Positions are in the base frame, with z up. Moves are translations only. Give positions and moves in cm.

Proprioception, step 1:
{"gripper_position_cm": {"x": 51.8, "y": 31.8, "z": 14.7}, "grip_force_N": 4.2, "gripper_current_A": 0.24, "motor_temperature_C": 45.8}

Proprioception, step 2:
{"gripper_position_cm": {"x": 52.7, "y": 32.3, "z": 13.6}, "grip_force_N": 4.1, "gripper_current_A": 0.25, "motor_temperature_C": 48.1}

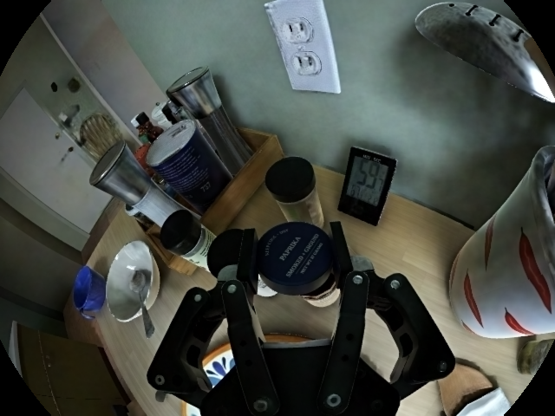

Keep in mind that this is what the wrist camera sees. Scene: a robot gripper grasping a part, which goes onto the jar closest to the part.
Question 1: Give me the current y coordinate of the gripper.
32.3 cm
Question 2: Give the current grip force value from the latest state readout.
4.1 N
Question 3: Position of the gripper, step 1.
{"x": 51.8, "y": 31.8, "z": 14.7}
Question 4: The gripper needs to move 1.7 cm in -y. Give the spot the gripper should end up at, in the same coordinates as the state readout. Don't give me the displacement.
{"x": 52.7, "y": 30.6, "z": 13.6}
